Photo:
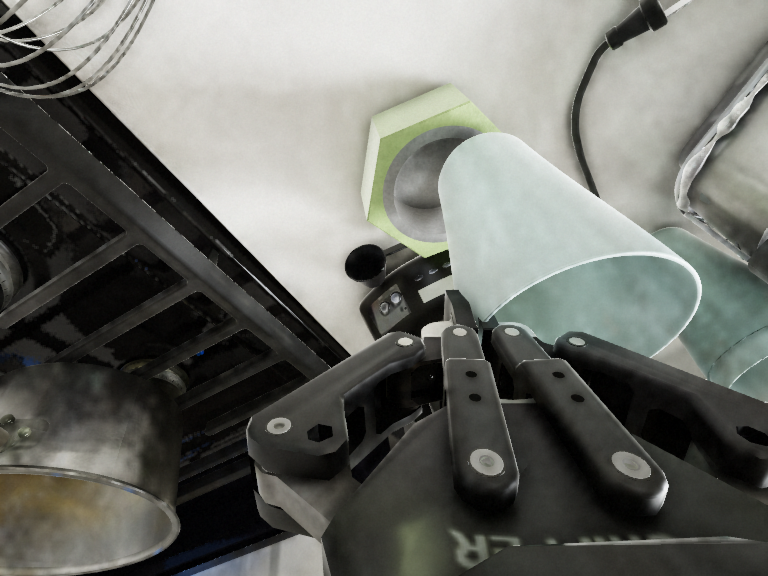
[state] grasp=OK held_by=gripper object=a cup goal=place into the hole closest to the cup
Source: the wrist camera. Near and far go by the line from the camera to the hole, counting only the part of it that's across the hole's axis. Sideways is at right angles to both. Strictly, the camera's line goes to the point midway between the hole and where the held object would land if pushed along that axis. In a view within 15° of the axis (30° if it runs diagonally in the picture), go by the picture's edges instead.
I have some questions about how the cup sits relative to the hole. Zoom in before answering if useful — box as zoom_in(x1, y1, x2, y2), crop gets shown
zoom_in(260, 30, 640, 410)
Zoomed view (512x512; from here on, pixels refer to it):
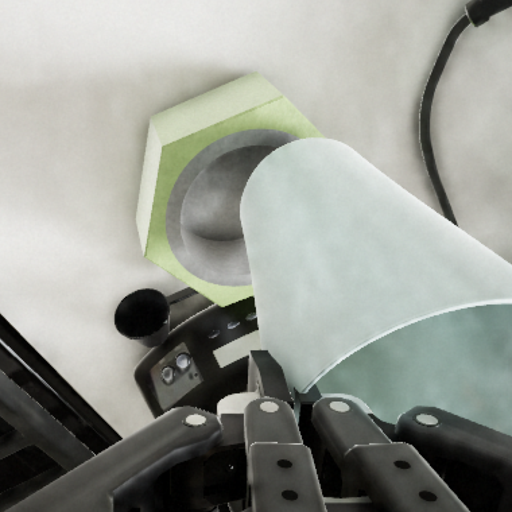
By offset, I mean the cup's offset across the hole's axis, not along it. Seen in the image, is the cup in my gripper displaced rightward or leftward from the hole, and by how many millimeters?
Rightward, 24.2 mm
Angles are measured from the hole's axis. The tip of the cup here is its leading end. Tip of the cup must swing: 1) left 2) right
1
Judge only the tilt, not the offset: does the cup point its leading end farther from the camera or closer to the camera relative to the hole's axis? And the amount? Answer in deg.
3 degrees closer
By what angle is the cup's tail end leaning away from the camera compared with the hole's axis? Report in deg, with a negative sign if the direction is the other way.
3
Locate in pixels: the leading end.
(300, 196)
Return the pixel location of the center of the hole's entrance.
(248, 215)
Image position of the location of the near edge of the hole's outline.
(210, 162)
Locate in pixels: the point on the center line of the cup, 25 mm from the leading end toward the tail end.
(317, 225)
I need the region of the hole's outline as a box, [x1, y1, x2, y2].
[180, 145, 316, 274]
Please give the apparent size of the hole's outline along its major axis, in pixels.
145
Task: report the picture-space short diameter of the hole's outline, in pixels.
121
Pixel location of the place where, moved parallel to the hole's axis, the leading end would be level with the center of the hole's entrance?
(292, 186)
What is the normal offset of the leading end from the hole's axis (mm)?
24.3
